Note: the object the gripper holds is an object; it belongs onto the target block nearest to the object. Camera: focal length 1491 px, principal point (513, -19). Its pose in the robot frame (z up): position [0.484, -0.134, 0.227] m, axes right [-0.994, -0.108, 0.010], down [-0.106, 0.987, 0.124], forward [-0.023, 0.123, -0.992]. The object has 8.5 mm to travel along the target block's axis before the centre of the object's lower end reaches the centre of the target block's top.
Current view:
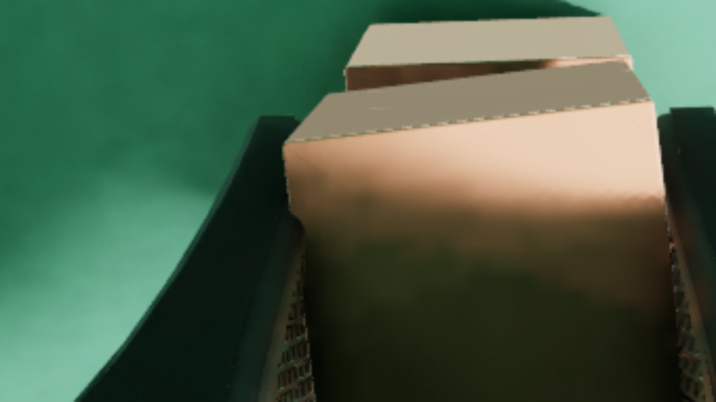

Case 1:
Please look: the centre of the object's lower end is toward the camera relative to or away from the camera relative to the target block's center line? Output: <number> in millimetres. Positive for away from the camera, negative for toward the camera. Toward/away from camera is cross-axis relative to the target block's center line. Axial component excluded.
0.0
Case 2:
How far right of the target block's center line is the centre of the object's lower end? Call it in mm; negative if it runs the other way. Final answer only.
0.0
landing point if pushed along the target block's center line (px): (493, 196)
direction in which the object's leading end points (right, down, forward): [0.00, -0.06, 1.00]
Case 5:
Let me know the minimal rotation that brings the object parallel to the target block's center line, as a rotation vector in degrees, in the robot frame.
[-4, -1, 0]
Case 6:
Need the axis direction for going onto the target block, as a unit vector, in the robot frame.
[0.00, 0.00, -1.00]
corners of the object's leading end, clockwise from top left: (325, 93), (626, 58), (658, 343), (361, 378)
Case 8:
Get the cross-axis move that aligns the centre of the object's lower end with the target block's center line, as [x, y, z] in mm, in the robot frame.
[0.0, 0.0, 0.0]
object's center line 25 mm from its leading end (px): (489, 284)
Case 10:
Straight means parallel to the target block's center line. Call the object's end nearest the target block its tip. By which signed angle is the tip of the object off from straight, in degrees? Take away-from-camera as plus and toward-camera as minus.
+3.7°
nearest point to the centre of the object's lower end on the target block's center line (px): (493, 219)
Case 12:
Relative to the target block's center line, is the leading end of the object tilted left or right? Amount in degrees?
right, 0.4°
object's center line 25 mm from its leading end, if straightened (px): (491, 302)
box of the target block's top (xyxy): [342, 54, 640, 335]
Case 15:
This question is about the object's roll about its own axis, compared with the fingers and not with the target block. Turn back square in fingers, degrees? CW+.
+5.5°
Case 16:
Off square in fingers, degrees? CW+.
-5.5°
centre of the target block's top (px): (493, 196)
